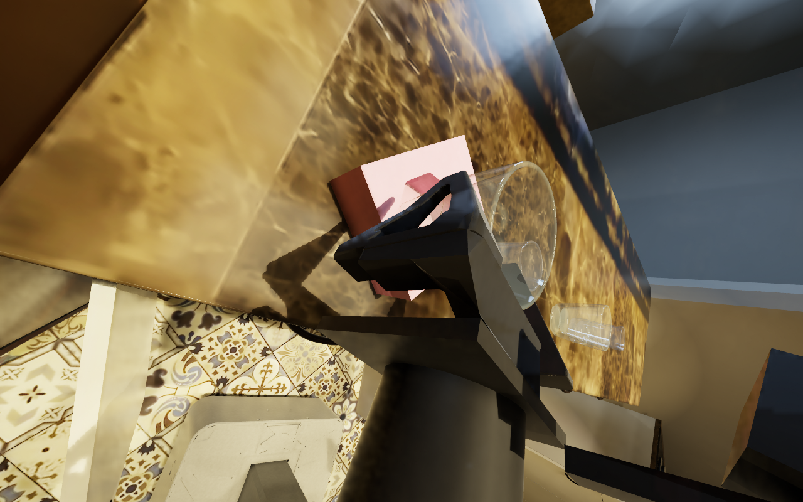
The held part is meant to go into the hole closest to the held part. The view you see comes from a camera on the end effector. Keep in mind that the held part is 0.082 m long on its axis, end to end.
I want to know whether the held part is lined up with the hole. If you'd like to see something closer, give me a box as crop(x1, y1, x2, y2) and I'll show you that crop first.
crop(330, 100, 580, 350)
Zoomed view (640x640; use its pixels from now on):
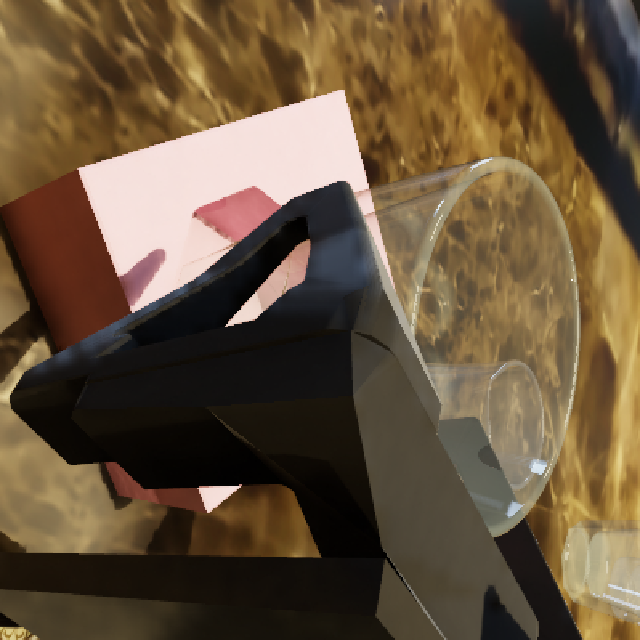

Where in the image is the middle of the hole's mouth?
(259, 303)

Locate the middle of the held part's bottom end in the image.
(235, 345)

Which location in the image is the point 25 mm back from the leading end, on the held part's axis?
(299, 346)

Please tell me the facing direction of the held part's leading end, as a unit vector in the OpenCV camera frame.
[-0.65, -0.07, 0.76]

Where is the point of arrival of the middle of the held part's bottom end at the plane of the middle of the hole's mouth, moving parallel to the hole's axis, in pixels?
(228, 345)

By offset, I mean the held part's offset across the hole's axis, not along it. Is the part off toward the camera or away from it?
toward

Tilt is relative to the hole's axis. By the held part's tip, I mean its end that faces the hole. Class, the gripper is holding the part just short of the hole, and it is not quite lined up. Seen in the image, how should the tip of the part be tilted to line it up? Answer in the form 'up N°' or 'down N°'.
down 4°

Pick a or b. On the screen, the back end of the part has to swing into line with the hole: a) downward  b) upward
b
